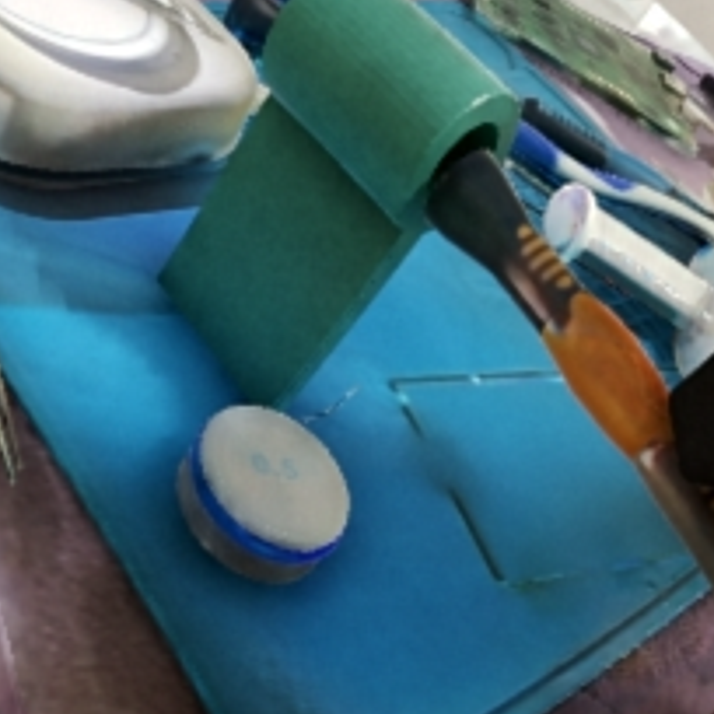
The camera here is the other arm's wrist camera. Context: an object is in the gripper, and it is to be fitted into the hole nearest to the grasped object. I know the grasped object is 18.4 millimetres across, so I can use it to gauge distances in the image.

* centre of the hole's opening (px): [462, 166]
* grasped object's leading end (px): [451, 179]
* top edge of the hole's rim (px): [496, 125]
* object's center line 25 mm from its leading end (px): [536, 278]
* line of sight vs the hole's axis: 68°
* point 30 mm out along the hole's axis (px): [567, 282]
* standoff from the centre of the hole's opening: 0.7 mm
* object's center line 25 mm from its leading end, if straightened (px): [538, 275]
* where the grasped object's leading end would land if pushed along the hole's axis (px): [449, 176]

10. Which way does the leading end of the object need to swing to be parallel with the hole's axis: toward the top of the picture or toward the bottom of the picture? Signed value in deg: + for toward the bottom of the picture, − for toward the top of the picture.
2

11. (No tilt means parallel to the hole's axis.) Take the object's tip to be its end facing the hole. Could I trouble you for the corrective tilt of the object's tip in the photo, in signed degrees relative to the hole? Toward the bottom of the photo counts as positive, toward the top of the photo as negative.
+2°

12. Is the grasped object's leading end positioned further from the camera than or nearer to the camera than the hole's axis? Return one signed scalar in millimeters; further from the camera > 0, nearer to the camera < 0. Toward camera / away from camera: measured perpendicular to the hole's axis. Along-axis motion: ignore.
-1.8
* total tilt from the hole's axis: 2°
